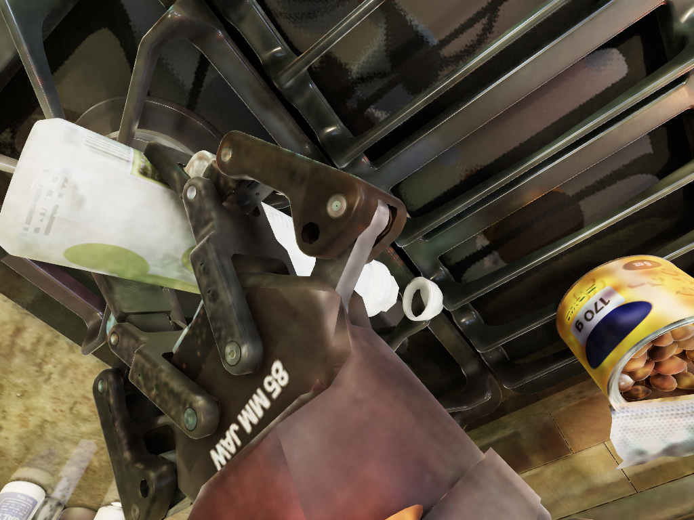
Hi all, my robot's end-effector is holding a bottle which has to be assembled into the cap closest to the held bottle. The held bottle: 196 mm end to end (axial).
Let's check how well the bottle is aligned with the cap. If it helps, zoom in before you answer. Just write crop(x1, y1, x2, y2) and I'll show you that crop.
crop(260, 190, 480, 410)
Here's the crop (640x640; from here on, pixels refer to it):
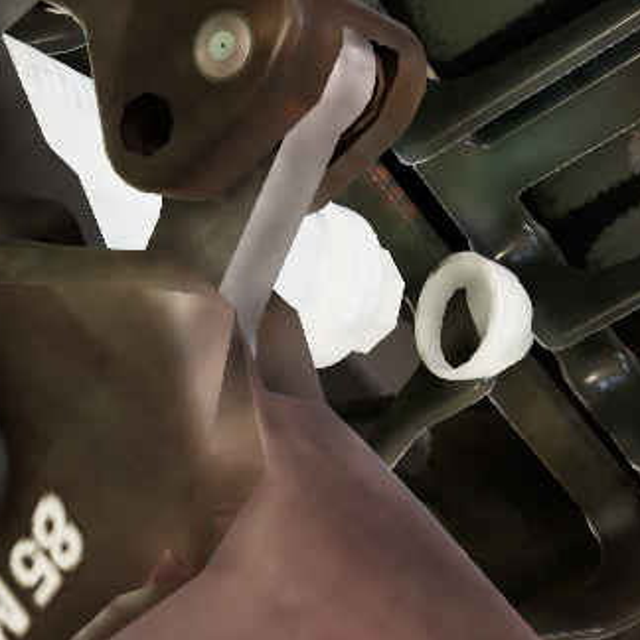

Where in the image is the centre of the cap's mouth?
(453, 313)

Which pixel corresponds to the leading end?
(361, 299)

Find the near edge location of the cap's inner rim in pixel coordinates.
(489, 321)

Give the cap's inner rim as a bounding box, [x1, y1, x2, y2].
[418, 259, 491, 369]

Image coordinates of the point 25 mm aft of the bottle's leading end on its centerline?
(285, 276)

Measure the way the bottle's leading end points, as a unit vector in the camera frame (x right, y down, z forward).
[0.73, 0.26, 0.63]

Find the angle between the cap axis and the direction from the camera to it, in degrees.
52

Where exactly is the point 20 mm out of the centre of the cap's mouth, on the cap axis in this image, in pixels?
(387, 298)

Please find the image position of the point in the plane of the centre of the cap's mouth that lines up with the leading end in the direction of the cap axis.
(451, 319)

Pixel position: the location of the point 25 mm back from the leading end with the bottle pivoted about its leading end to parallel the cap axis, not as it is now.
(270, 278)

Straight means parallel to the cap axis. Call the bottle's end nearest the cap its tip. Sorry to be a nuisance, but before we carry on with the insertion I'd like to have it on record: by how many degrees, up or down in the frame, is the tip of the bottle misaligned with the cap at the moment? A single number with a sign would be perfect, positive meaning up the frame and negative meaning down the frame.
-3°

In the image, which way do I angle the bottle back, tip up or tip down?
Tip up

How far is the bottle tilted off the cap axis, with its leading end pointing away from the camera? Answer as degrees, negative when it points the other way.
13

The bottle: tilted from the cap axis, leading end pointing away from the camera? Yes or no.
yes

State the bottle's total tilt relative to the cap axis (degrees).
13
